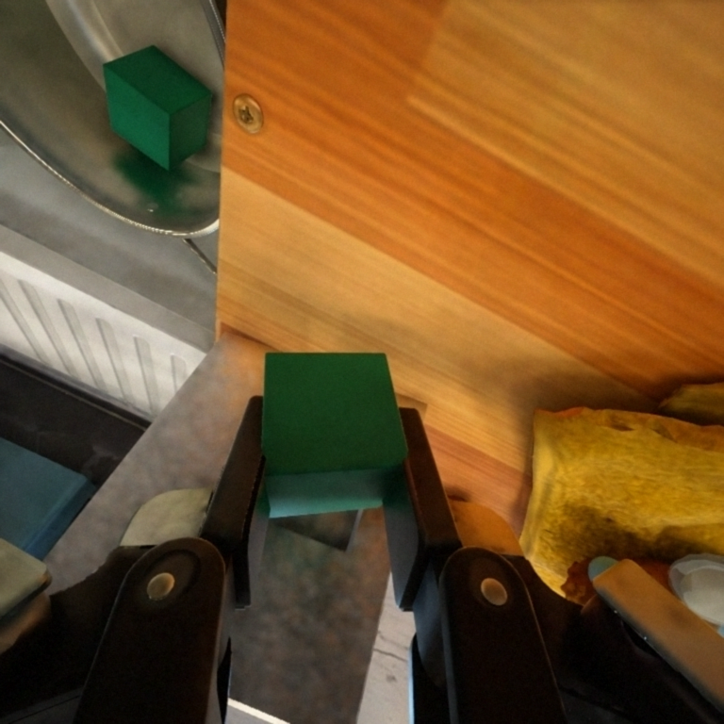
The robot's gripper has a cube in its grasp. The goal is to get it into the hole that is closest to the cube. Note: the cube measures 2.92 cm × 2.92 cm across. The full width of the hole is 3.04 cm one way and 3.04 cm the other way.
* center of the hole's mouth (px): (318,482)
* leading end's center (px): (321,458)
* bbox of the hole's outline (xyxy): [246, 422, 379, 554]
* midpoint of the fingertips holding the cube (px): (335,425)
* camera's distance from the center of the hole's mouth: 11.3 cm
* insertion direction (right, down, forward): [-0.17, 0.60, 0.78]
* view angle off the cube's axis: 23°
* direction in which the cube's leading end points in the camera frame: [-0.18, 0.61, 0.77]
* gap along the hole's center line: 12.3 mm
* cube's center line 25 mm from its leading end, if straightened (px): (329,414)
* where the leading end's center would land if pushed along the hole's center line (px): (318,473)
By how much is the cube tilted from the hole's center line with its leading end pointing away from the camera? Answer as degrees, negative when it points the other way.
-1
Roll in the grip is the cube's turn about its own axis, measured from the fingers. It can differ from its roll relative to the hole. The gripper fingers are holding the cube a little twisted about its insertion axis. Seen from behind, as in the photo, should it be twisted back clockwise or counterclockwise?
Clockwise
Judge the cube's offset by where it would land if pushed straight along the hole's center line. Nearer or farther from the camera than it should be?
farther
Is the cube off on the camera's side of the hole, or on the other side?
the other side
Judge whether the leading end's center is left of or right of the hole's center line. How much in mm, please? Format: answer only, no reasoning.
left, 0.6 mm
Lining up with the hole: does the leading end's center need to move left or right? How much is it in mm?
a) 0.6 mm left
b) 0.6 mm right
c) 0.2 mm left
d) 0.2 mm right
b
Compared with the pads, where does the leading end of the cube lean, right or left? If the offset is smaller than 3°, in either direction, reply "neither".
neither
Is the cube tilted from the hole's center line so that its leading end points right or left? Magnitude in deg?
left, 1°
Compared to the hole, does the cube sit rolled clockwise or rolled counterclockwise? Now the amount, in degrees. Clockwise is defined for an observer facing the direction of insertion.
counterclockwise, 25°
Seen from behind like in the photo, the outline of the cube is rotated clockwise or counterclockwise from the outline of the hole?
counterclockwise
